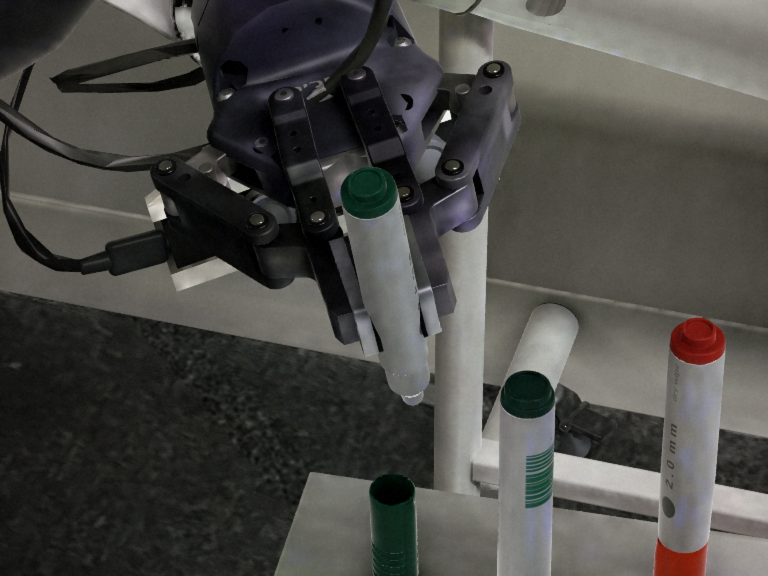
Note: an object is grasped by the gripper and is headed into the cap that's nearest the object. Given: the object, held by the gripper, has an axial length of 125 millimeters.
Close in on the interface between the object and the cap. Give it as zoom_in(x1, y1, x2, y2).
zoom_in(280, 296, 560, 576)
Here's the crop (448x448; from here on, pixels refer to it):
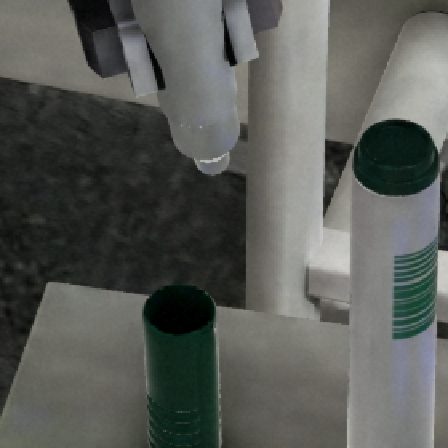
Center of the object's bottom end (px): x=215, y=171
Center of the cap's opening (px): x=179, y=310
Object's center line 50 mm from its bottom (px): x=186, y=40
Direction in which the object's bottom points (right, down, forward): [0.12, 0.56, 0.82]
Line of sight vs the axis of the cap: 44°
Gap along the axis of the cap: 35.6 mm
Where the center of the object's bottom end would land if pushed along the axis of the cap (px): x=215, y=289
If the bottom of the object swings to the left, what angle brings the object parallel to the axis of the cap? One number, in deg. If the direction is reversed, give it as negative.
6
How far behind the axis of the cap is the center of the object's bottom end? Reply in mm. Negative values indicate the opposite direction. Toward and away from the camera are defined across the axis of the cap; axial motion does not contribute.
6.0
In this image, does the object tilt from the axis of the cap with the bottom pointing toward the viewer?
No
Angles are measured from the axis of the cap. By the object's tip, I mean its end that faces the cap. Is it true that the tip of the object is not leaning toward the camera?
Yes
